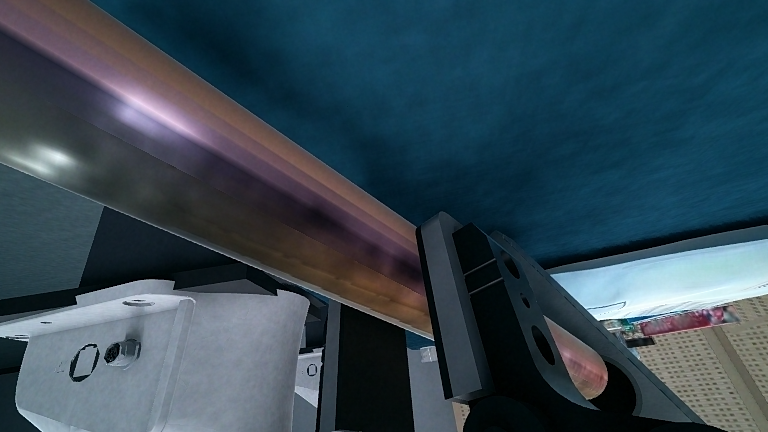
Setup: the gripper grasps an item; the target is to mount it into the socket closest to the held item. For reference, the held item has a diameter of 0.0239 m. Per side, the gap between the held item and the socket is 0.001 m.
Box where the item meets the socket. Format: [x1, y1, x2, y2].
[500, 262, 670, 432]
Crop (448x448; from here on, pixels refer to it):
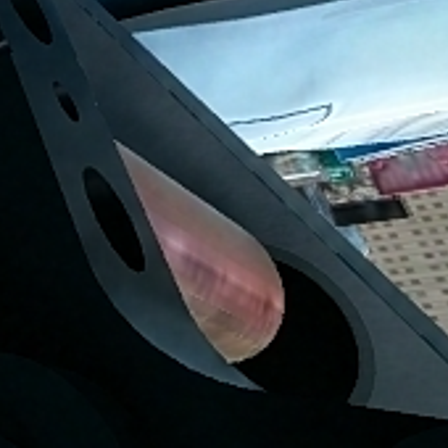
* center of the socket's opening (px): x=263, y=335
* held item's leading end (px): x=207, y=287
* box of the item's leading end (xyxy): [137, 217, 286, 364]
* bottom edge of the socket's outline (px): x=282, y=423
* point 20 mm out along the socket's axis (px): x=241, y=350
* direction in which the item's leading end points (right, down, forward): [0.70, 0.47, 0.54]
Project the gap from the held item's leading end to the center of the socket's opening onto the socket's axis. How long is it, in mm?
Hard to tell when looking along the axis: about 1 to 22 mm. A look from the side would help.
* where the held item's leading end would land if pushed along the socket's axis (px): x=216, y=284
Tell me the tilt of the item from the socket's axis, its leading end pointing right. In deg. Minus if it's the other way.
5
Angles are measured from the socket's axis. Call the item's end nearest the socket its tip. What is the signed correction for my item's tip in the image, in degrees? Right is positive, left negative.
-5°
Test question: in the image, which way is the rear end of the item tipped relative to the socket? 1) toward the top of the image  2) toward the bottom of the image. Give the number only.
1
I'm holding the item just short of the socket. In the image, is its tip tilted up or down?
Down
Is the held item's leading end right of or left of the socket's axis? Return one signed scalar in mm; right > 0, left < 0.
-5.7
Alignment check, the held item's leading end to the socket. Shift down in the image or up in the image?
down
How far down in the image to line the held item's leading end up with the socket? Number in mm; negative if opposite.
7.7
